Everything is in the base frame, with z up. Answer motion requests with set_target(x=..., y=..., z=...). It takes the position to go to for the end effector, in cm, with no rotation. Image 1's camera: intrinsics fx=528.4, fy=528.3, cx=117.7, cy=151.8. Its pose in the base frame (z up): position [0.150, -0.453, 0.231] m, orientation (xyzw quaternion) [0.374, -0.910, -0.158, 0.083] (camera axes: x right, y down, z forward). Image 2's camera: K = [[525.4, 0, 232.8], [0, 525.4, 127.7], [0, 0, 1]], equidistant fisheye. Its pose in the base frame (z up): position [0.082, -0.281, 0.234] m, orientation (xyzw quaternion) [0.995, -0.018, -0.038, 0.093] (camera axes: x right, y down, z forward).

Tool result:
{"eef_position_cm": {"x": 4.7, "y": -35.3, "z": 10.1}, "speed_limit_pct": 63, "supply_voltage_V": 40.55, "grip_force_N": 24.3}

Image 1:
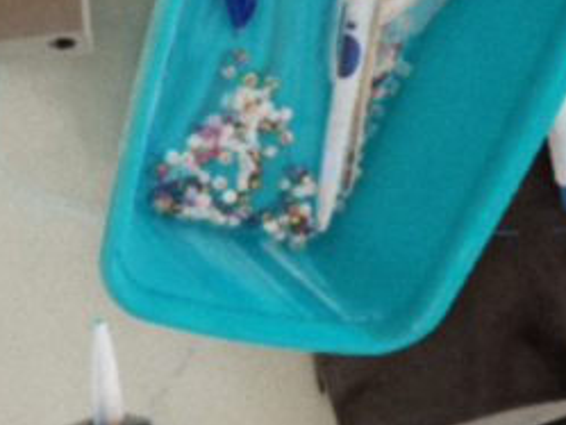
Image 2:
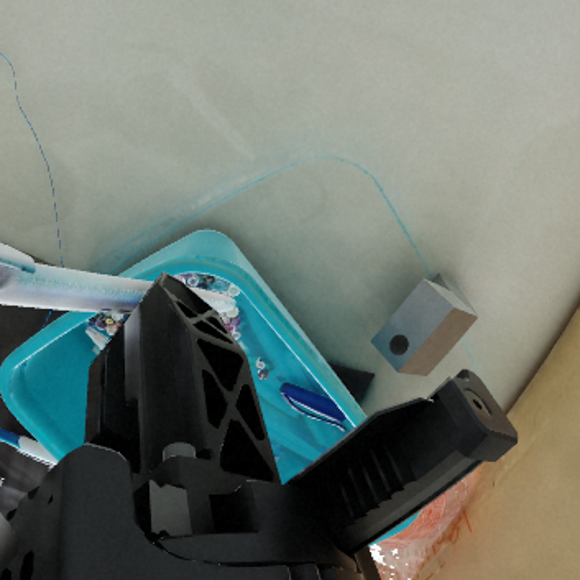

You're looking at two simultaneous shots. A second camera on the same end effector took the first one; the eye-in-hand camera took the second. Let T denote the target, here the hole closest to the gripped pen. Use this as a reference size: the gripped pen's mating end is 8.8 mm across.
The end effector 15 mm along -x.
set_target(x=3.2, y=-35.3, z=10.1)
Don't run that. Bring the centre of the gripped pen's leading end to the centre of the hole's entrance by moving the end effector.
set_target(x=11.8, y=-40.6, z=5.3)
